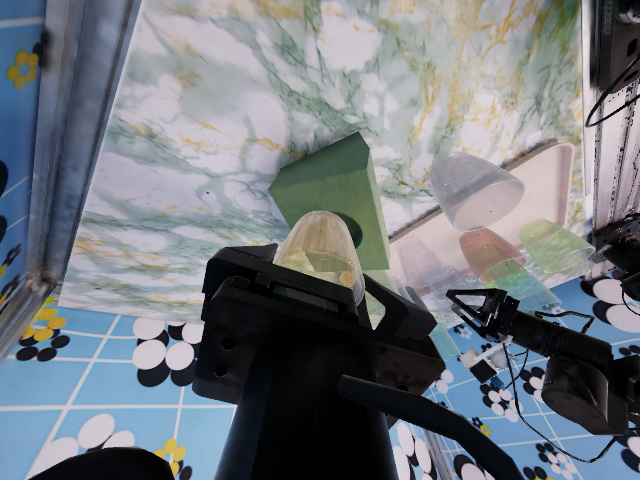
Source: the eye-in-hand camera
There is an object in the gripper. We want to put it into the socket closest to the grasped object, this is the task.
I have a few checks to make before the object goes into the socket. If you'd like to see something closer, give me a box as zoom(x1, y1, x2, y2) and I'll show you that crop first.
zoom(270, 120, 430, 280)
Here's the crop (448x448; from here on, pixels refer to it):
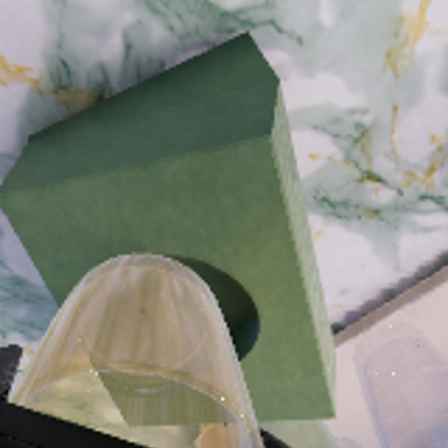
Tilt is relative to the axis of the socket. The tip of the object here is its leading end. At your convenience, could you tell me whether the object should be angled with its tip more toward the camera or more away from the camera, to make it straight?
Toward
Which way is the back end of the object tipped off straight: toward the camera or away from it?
The back end is tipped toward the camera.
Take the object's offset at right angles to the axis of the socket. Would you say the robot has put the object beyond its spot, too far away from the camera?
No
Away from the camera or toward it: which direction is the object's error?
Toward the camera.
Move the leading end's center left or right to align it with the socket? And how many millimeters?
right, 12.2 mm
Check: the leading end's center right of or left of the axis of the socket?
left
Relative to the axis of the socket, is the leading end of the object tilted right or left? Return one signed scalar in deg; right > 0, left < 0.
-6
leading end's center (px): (143, 317)
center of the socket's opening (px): (175, 320)
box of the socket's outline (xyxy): [95, 255, 259, 375]
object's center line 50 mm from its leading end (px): (134, 406)
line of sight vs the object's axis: 33°
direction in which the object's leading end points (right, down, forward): [0.06, -0.56, 0.82]
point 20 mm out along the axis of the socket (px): (166, 357)
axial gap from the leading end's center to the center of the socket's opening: 13.0 mm
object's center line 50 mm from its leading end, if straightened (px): (111, 426)
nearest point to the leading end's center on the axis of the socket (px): (169, 344)
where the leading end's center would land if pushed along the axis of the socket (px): (150, 294)
